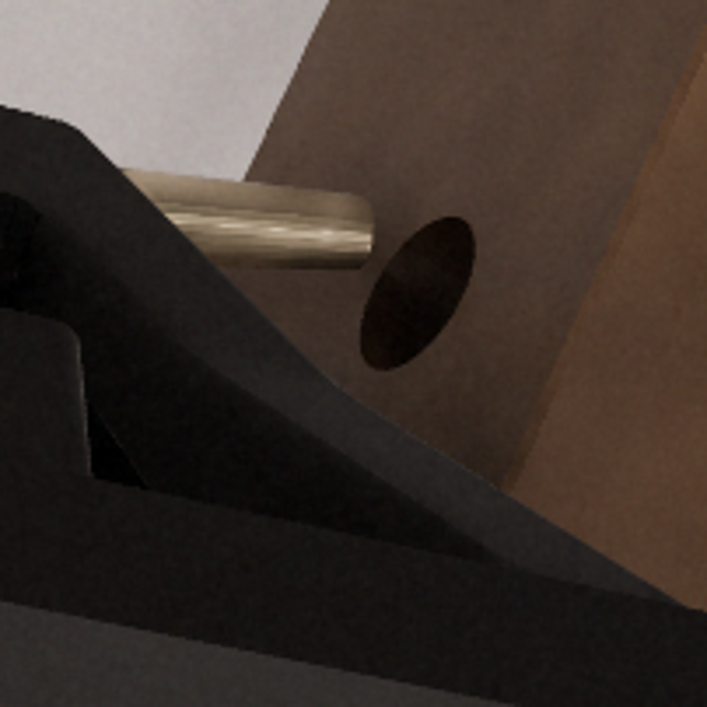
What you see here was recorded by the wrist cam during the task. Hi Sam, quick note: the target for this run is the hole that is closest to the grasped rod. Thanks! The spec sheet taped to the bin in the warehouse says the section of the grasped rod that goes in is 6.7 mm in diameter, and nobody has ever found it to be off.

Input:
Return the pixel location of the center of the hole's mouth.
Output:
(416, 292)
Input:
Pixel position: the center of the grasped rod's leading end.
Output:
(358, 233)
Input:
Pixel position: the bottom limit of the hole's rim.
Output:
(369, 367)
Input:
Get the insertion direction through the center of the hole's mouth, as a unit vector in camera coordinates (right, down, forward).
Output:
[0.76, 0.47, 0.44]
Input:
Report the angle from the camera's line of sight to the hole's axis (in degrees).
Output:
62
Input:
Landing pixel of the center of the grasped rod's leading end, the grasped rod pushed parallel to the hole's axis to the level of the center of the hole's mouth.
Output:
(381, 247)
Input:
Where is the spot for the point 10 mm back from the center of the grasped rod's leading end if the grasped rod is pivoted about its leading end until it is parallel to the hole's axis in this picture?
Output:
(241, 159)
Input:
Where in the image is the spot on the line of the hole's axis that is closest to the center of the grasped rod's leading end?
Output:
(393, 278)
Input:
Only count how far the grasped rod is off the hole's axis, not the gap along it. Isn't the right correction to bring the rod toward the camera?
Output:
Yes
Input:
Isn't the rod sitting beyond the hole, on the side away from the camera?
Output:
Yes
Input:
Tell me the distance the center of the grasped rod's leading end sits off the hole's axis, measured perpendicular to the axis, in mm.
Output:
8
